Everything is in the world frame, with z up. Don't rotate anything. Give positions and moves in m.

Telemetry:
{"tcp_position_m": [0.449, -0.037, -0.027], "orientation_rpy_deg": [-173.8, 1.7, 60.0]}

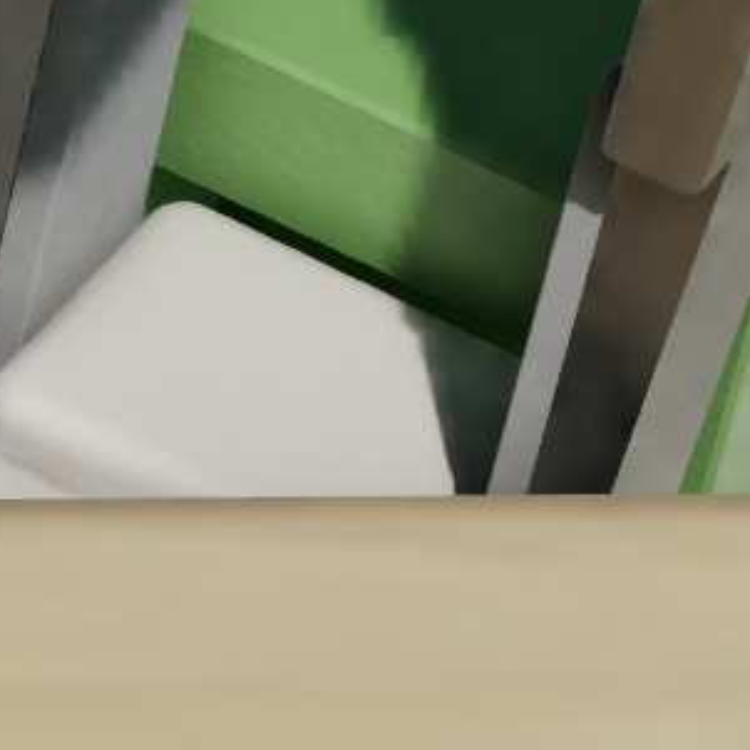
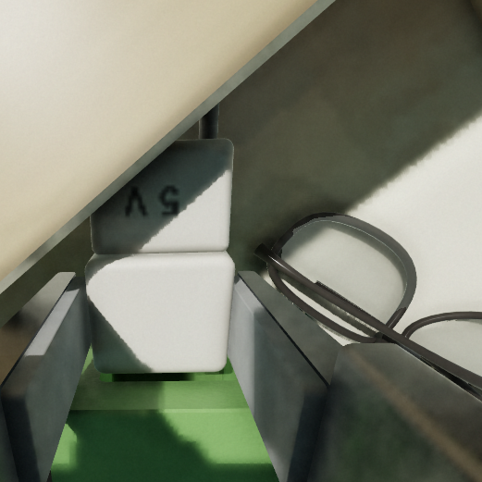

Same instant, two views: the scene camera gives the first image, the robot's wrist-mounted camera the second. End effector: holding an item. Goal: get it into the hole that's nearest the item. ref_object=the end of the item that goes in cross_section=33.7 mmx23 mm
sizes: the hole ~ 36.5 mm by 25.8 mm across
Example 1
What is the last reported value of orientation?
[-173.8, 1.7, 60.0]
